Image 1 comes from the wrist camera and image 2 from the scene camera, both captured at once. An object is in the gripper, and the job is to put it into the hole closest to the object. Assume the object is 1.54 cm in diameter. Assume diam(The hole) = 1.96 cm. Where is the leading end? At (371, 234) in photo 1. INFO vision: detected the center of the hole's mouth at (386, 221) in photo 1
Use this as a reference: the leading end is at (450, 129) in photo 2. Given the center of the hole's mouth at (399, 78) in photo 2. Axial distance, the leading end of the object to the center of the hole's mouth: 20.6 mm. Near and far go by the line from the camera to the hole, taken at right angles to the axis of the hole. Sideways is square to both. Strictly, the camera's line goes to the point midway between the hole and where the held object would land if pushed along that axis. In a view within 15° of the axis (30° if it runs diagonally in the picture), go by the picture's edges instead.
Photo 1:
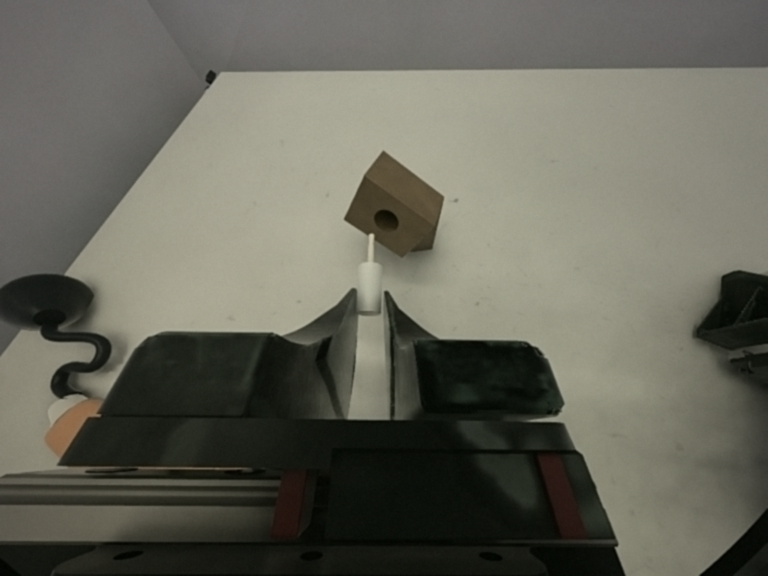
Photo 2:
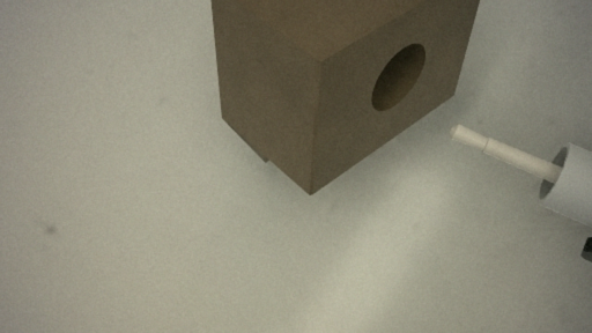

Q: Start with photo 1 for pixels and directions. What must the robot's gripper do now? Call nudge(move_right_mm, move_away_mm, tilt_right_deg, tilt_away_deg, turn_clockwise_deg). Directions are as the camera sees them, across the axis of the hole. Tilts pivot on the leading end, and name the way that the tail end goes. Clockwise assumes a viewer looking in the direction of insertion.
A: nudge(4.8, 1.3, -23, -11, 0)
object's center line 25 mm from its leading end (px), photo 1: (370, 267)
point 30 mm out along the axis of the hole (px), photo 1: (372, 247)
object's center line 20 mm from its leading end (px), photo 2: (532, 164)
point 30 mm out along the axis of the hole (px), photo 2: (495, 144)
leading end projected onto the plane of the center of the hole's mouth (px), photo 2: (386, 83)
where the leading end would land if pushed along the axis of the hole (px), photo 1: (381, 216)
